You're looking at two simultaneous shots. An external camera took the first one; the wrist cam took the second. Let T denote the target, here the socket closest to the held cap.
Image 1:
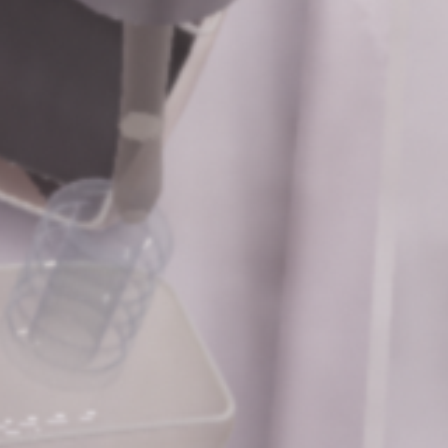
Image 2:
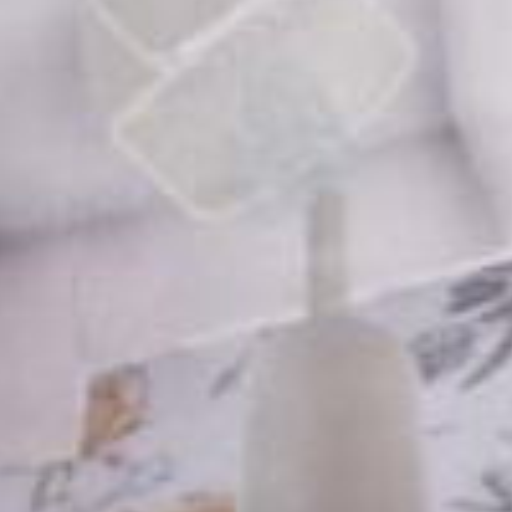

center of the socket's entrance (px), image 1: [112, 221]
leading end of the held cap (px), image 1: [134, 216]
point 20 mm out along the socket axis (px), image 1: [182, 51]
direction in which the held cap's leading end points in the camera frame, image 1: [-0.05, 0.75, 0.66]
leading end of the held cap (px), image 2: [325, 192]
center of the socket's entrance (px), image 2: [305, 183]
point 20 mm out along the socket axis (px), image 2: [361, 308]
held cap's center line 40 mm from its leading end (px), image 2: [334, 492]
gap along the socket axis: 1.7 mm
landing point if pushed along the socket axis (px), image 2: [321, 183]
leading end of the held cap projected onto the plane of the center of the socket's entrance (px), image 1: [129, 230]

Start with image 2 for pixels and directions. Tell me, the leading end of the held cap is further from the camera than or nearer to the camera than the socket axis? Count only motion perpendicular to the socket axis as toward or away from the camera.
further

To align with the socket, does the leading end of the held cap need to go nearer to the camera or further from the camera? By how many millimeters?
nearer, 0.7 mm

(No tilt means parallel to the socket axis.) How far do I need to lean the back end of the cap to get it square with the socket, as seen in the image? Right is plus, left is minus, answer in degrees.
13°

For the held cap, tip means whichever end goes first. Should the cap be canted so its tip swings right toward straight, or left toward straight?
Left

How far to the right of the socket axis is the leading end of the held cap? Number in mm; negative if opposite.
1.4

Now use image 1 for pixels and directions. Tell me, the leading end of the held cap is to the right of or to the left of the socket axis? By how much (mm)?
right, 1.6 mm

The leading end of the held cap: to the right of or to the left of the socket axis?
right
